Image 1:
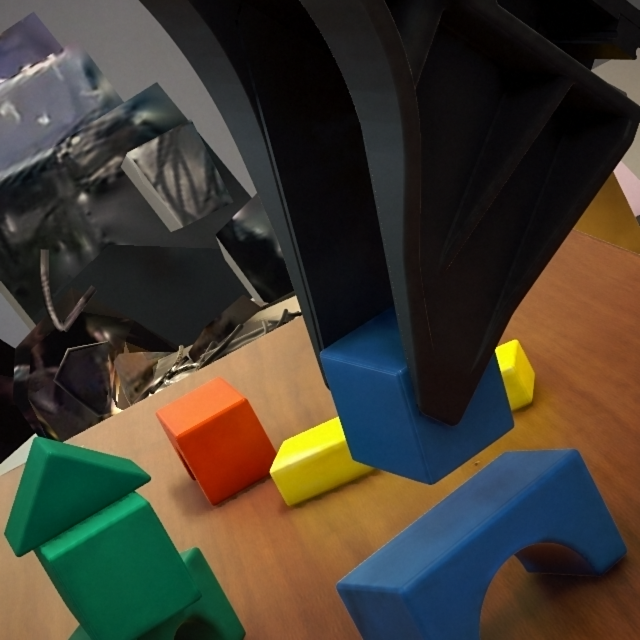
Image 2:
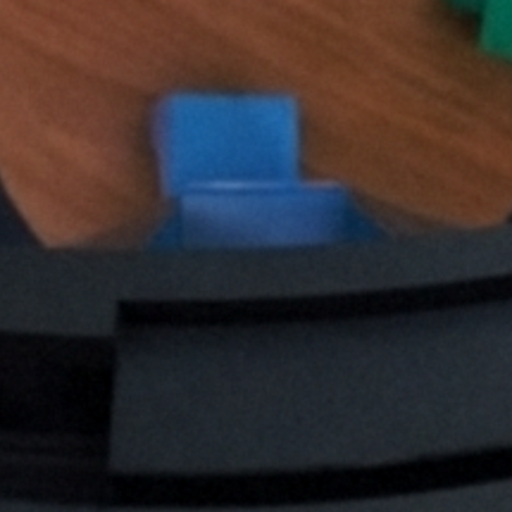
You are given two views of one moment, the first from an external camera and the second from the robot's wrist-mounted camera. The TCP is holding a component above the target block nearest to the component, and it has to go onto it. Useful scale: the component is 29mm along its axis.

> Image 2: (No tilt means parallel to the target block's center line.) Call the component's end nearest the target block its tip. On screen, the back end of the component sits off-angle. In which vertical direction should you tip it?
Up
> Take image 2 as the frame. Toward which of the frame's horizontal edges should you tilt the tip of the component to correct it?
Toward the bottom edge
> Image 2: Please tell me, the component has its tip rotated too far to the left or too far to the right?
Too far to the right.
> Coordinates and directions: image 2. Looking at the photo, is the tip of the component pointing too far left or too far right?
It's pointing too far right.
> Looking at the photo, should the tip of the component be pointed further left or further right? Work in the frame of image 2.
It should be pointed further left.
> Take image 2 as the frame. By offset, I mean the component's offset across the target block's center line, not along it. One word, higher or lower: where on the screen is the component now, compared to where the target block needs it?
lower
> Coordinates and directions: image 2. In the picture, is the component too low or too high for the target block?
It's too low in the picture.
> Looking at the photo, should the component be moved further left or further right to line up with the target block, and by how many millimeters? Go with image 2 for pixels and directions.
Further left, 0.8 mm
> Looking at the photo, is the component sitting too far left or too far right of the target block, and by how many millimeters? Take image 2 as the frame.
Too far right, 0.8 mm
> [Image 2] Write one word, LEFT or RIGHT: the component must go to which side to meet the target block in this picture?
LEFT
